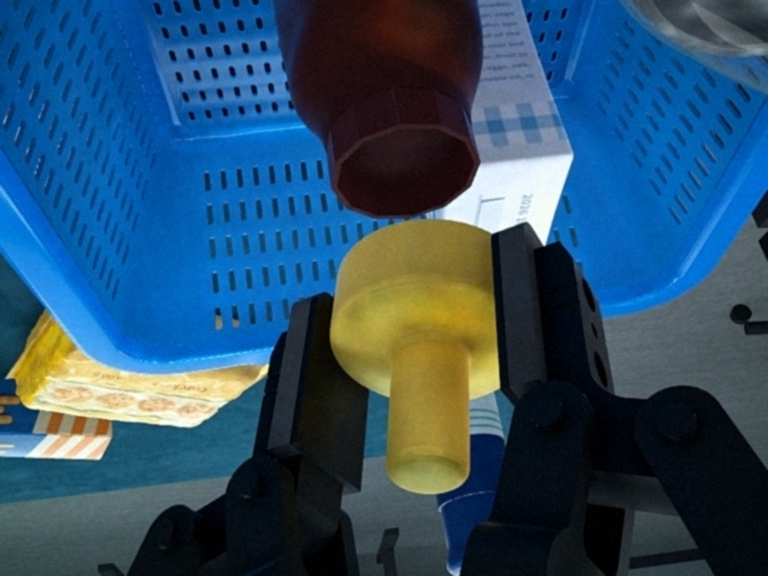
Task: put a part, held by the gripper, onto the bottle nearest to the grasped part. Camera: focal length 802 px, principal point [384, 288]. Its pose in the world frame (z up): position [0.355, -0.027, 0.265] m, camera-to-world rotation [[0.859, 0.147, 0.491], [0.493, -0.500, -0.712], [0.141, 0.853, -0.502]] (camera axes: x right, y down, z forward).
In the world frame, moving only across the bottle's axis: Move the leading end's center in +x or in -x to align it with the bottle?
-x
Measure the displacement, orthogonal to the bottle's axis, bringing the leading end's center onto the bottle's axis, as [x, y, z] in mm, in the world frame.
[-1.6, 0.7, 0.0]
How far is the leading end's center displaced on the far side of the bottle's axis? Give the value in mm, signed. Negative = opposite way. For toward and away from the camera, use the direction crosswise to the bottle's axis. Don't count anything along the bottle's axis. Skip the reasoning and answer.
1.5
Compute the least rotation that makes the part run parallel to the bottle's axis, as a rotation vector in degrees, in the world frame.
[5, 16, 0]
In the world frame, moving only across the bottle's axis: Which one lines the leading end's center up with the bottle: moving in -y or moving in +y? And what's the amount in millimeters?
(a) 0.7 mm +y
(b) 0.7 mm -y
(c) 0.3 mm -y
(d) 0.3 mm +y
a
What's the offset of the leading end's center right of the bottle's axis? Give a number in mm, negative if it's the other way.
0.8
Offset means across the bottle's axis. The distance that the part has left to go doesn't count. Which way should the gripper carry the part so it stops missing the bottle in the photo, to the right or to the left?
It should carry it to the left.
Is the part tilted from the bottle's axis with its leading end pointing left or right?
right
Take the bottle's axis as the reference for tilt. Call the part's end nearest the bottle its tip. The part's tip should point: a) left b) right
a
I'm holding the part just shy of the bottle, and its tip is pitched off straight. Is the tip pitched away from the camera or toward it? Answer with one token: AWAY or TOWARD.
AWAY
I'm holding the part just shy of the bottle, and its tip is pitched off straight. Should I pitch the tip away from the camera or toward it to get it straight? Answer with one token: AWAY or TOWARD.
TOWARD
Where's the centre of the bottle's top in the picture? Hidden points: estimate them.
[405, 175]
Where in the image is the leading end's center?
[432, 287]
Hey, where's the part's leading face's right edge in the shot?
[528, 280]
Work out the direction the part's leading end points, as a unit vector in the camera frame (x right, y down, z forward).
[0.06, -0.74, 0.67]
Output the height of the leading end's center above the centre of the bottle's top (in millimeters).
29.6
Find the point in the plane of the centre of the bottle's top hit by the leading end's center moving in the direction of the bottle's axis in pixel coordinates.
[410, 178]
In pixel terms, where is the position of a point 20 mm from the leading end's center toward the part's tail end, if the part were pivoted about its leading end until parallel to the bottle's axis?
[449, 373]
